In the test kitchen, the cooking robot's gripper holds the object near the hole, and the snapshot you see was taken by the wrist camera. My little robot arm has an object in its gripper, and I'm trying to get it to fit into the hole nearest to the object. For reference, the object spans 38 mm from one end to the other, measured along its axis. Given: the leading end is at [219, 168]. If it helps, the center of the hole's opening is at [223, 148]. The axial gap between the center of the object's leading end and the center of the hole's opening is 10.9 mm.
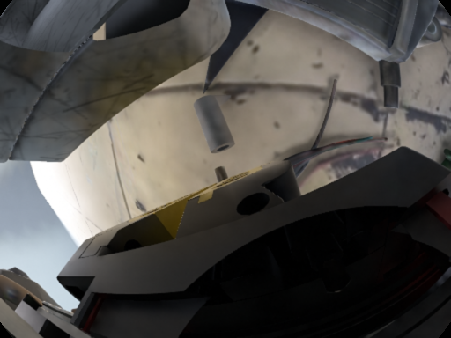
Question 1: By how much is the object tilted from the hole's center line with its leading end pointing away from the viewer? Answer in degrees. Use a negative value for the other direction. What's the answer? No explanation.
+9.3

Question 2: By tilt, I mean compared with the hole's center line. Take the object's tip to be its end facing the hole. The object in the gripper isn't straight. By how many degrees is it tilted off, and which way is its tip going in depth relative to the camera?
9.3°, tip away from the camera
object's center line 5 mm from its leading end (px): [221, 176]
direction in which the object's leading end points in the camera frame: [-0.31, -0.90, 0.30]
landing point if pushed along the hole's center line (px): [213, 151]
